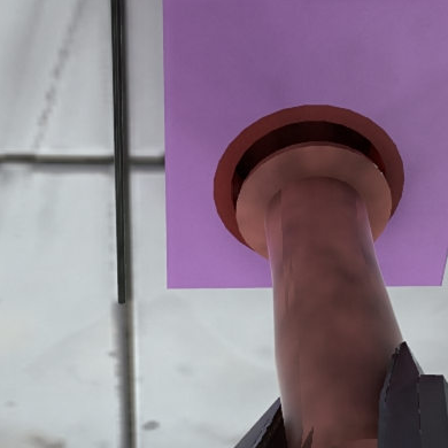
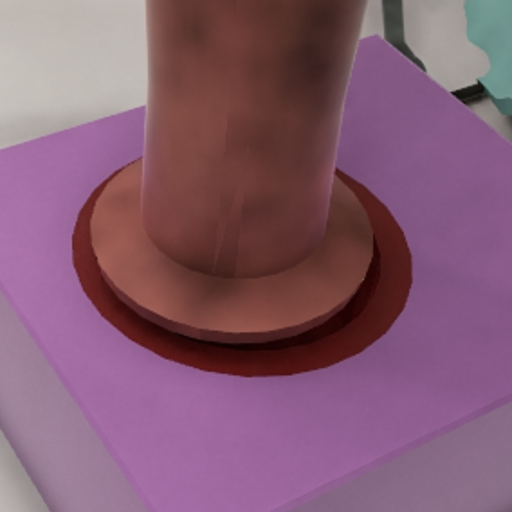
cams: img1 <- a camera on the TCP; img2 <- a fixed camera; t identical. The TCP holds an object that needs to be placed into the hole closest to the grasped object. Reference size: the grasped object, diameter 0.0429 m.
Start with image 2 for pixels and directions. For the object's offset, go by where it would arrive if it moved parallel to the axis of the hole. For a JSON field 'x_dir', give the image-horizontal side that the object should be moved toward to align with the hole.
right
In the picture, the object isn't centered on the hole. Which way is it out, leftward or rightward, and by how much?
Leftward, 1.9 mm
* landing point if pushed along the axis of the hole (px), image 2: [228, 257]
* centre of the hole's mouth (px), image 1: [309, 187]
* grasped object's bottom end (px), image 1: [312, 203]
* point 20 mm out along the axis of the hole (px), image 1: [318, 232]
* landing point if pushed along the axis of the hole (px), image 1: [311, 197]
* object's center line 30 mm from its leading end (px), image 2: [246, 80]
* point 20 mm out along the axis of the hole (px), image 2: [256, 146]
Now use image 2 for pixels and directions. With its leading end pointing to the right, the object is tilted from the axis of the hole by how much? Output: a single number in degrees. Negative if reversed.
1
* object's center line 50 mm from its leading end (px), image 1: [337, 339]
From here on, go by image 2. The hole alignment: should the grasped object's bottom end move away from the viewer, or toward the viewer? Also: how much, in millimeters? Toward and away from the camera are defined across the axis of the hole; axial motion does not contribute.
away, 2.7 mm
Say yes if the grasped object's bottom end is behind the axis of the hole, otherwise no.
no
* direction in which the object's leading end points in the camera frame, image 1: [-0.05, -0.53, 0.85]
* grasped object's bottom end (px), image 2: [230, 242]
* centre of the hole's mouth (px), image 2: [242, 246]
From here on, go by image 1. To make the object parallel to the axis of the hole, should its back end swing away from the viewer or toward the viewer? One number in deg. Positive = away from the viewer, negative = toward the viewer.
-1
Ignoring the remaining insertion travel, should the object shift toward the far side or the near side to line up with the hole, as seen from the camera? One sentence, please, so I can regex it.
It should shift toward the near side.
